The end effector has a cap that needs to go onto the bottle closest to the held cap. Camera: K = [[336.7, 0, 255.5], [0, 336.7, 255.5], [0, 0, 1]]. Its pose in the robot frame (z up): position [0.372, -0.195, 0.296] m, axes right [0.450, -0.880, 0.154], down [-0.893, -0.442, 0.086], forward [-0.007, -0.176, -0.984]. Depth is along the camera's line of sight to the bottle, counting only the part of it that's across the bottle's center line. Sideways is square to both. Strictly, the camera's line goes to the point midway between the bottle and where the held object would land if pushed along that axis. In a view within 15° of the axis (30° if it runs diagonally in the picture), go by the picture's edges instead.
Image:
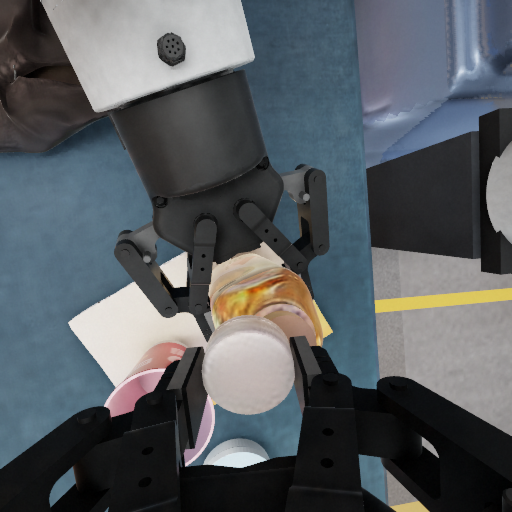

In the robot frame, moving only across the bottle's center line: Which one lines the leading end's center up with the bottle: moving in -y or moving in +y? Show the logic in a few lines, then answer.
Move right ≈ 16.6 mm, along [0.80, -0.59, 0.00]
Move away from the camera ≈ 8.7 mm, along [-0.59, -0.80, 0.00]
y: 16.6 × -0.59 + 8.7 × -0.8 = -16.8 mm
Final answer: -y
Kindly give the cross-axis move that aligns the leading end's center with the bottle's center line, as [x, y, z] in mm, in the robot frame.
[8.2, -16.9, 0.0]
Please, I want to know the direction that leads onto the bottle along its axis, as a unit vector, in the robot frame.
[0.00, 0.00, -1.00]
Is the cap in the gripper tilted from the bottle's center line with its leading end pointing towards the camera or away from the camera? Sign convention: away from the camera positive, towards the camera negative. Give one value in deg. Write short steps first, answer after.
Leading end at (248, 354)
10 mm back along its center line: (248, 366)
If it were straight, that would be at (251, 362)
The difference has a component of 1.6 px away from the camera
At about 2.21 px/mm, that's 1.6 / 2.21 = 0.7 mm
Its tail end leans asin(0.7 / 10) = 4° that way, so its leading end points towards the camera
Final answer: -4
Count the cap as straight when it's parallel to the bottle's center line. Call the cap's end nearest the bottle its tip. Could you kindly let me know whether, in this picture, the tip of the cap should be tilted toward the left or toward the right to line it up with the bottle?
The tip should be tilted toward the left.
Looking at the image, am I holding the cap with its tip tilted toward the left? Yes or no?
No
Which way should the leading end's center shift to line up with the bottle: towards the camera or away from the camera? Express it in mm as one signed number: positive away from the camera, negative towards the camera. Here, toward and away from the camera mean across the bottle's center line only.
+8.7
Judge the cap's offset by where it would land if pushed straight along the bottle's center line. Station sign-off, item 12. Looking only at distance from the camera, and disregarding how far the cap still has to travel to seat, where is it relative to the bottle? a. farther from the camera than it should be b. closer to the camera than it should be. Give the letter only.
b
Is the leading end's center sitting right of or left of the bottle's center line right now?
left
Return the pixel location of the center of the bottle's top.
(285, 348)
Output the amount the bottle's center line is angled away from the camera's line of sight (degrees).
24°
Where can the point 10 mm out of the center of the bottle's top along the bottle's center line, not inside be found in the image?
(290, 356)
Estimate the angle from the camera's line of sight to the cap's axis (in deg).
30°
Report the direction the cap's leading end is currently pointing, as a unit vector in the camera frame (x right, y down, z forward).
[-0.02, -0.23, 0.97]
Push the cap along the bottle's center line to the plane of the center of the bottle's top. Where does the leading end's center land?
(246, 349)
